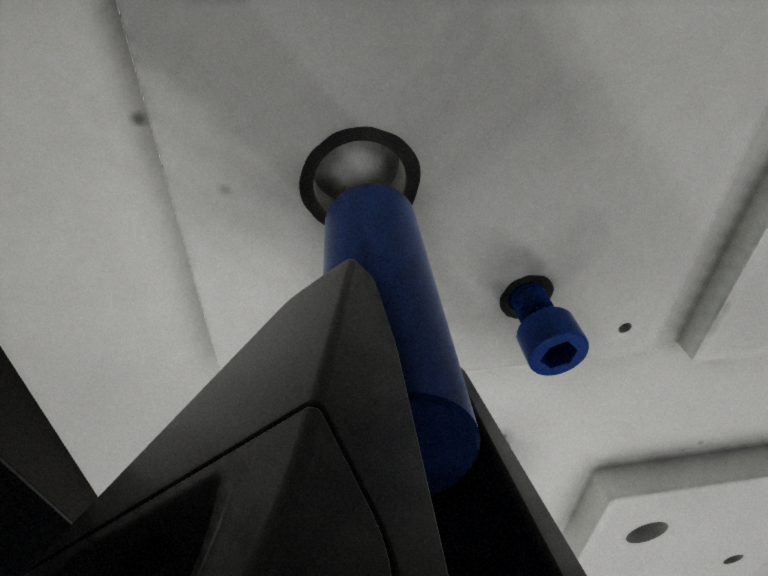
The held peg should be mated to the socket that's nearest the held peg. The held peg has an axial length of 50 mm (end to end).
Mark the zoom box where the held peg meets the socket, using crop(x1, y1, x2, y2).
crop(230, 100, 540, 410)
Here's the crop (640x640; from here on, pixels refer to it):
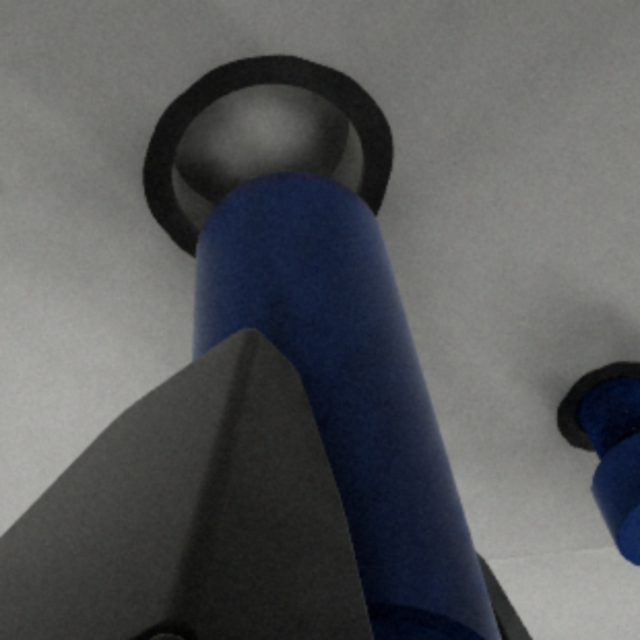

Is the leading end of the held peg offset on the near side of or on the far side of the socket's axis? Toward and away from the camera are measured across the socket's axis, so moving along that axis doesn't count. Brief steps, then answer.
Leading end at [290, 257], socket at [269, 175]
Gap along the axis ≈ 8.6 mm
Pushed straight in, it lands at [277, 205]
Its miss has a component of 31.7 px to the far side
Scale that way ≈ 9.8 px/mm
Offset = 31.7 / 9.8 = 3.2 mm
So: far side

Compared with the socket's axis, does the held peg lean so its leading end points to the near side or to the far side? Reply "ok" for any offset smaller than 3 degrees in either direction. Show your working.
Leading end at [290, 257]
20 mm back along its center line: [307, 388]
If it were straight, that would be at [328, 412]
The difference has a component of 25.8 px to the near side
At about 10.71 px/mm, that's 25.8 / 10.71 = 2.4 mm
Its back end leans asin(2.4 / 20) = 7° that way, so its leading end points to the far side
So: far side

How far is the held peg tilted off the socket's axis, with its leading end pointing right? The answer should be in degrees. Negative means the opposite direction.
3

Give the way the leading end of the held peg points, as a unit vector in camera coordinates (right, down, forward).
[-0.08, -0.55, 0.83]
